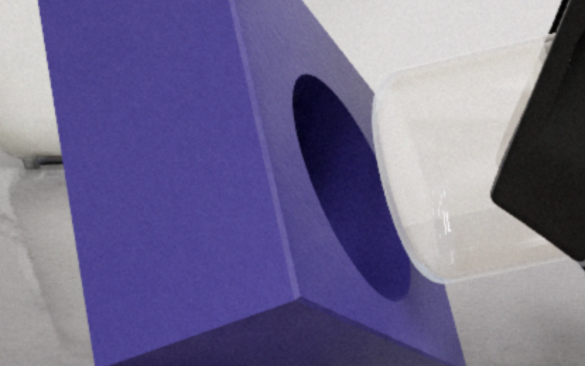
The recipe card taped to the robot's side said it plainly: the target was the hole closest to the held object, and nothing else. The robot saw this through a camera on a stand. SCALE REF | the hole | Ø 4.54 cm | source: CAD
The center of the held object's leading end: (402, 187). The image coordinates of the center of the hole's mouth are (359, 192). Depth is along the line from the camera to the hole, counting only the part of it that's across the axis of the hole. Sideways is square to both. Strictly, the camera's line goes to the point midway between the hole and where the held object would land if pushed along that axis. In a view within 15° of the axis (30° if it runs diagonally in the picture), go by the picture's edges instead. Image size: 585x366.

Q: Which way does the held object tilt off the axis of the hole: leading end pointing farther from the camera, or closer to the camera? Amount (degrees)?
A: closer, 2 degrees
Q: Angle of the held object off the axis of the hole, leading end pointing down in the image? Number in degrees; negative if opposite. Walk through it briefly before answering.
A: Leading end at (402, 187)
20 mm back along its center line: (493, 167)
If it were straight, that would be at (489, 154)
The difference has a component of 13.1 px down in the image
At about 5.02 px/mm, that's 13.1 / 5.02 = 2.6 mm
Its rear end leans asin(2.6 / 20) = 7° that way, so its leading end points up in the image
Final answer: -7
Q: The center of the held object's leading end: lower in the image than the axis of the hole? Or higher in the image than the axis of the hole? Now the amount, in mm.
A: lower, 1.8 mm
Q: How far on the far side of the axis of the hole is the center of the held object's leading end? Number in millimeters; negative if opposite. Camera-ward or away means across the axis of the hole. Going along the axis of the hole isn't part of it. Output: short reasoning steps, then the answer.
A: Leading end at (402, 187), hole at (359, 192)
Gap along the axis ≈ 5.9 mm
Pushed straight in, it lands at (377, 196)
Its miss has a component of 14.5 px farther from the camera
Scale that way ≈ 1.39 px/mm
Offset = 14.5 / 1.39 = 10.4 mm
Final answer: 10.4
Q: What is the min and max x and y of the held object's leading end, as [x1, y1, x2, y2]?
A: [366, 86, 430, 279]
